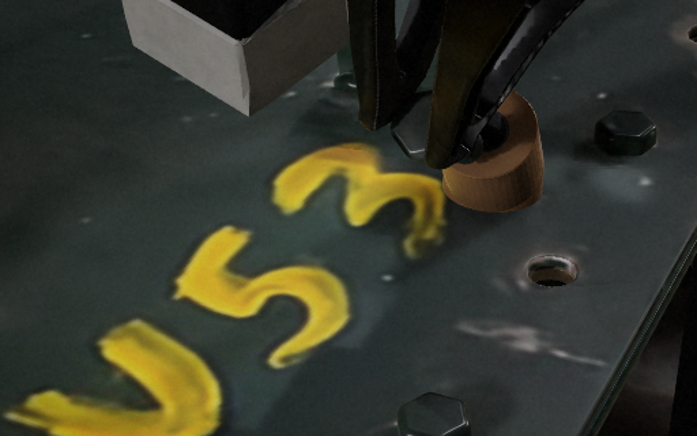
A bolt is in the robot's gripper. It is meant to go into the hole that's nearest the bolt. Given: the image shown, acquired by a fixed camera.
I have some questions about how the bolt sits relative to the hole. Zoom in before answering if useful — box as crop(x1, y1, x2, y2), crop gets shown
crop(380, 60, 540, 220)
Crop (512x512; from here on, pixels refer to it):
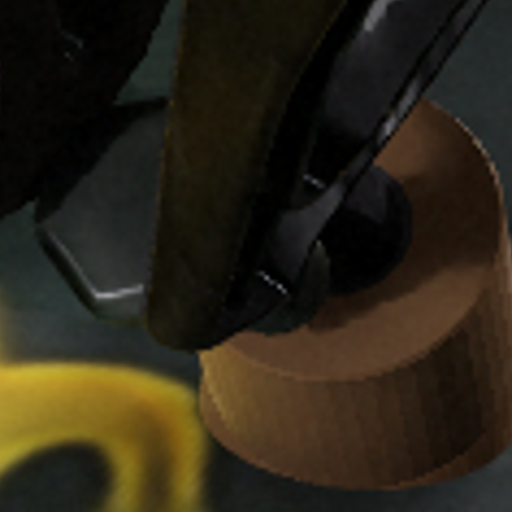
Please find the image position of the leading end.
(277, 279)
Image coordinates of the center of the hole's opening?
(336, 226)
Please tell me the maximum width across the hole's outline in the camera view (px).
137 px
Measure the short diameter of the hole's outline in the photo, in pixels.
120 px
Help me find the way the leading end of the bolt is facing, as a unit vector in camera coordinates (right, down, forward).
[0.36, 0.12, 0.92]
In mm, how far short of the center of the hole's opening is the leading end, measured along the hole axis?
4.1 mm
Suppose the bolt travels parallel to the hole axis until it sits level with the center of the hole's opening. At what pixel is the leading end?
(283, 302)
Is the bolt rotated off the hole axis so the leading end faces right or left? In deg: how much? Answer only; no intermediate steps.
Right, 14 degrees
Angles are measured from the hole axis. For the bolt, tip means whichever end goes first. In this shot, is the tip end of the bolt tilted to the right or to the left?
It's tilted to the right.
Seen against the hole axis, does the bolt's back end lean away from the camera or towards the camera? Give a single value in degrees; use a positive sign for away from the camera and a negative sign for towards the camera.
-14
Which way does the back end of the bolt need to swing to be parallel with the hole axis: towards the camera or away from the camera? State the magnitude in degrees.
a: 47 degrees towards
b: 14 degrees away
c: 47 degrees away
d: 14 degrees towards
b
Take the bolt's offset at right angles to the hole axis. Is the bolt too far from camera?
No
